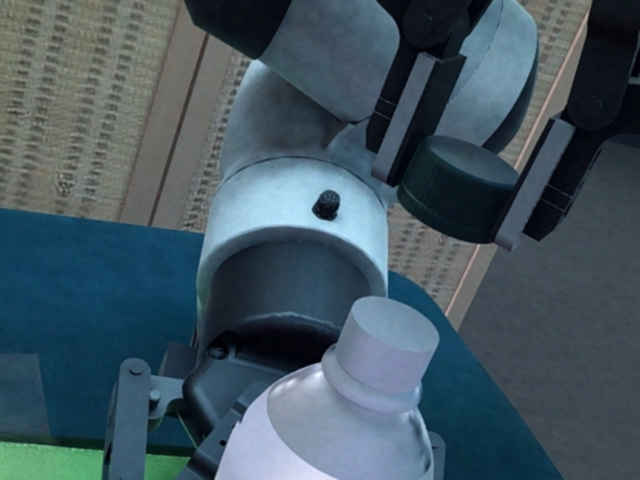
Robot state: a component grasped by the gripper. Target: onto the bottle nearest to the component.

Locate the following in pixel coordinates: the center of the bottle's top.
(396, 322)
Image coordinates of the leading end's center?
(447, 214)
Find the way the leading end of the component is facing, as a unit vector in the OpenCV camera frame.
[-0.34, 0.84, 0.42]
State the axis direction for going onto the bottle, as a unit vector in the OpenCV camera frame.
[-0.33, 0.85, 0.42]
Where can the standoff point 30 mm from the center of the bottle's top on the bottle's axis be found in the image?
(435, 234)
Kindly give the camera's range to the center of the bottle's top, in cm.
28.8 cm
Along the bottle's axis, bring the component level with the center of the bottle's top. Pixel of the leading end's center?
(402, 314)
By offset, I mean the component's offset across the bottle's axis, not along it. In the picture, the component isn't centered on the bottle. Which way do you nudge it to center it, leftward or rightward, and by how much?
Leftward, 0.9 mm
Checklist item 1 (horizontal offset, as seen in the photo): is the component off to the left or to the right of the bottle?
Right
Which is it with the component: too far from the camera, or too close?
Too far from the camera, 6.7 mm.
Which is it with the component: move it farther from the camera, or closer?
Move it closer to the camera, 6.7 mm.
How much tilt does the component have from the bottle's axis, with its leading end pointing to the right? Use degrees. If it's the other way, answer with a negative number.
-1
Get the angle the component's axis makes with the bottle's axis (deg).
1
